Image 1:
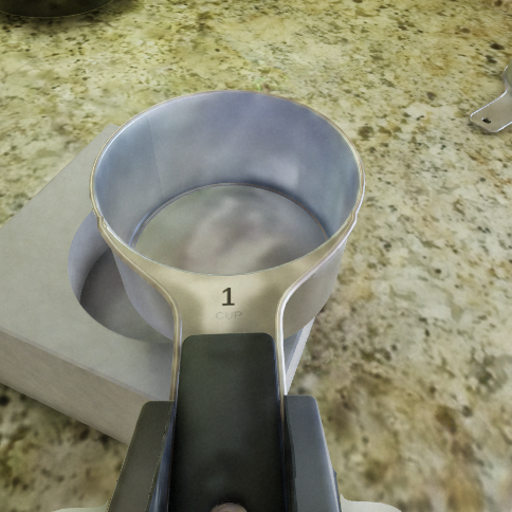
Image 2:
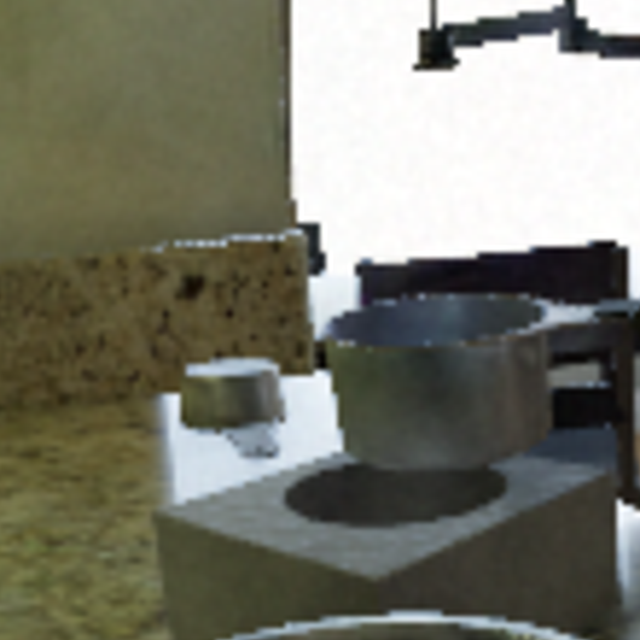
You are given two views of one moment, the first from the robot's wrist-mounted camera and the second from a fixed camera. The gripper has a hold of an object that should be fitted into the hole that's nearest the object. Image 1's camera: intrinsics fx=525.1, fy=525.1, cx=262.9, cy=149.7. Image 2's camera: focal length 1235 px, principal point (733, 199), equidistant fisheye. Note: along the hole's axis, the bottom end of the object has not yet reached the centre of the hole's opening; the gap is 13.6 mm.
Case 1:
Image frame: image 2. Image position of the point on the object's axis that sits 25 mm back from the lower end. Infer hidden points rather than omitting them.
(440, 374)
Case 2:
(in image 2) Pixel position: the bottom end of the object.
(446, 438)
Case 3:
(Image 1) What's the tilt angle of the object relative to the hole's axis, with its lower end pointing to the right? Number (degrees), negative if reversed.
3
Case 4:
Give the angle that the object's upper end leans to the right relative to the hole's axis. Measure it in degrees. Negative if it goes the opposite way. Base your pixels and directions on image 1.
-3
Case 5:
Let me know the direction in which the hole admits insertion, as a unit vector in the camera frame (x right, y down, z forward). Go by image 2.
[0.03, 1.00, 0.08]
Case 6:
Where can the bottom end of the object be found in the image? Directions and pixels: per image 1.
(231, 255)
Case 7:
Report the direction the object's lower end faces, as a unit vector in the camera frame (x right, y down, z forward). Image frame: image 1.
[-0.02, 0.76, 0.65]
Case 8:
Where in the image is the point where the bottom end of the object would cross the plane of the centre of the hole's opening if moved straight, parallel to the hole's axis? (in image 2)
(449, 472)
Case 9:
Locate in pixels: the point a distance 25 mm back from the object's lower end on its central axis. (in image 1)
(230, 210)
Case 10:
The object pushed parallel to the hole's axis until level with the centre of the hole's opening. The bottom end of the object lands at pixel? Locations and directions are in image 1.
(229, 276)
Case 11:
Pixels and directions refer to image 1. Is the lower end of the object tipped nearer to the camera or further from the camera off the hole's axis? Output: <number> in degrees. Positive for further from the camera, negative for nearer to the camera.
-1
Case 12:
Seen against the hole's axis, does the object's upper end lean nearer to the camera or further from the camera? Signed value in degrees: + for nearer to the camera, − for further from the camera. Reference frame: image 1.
-1
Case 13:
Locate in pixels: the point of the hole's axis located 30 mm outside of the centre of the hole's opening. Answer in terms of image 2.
(388, 409)
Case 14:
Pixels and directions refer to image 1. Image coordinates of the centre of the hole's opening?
(175, 247)
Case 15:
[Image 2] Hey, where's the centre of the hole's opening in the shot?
(395, 489)
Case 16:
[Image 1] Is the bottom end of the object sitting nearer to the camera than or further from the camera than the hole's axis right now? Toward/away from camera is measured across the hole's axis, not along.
nearer
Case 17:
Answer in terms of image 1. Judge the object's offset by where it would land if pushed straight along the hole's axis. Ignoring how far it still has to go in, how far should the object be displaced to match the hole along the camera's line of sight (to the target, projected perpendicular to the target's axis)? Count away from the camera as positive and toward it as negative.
+15 mm
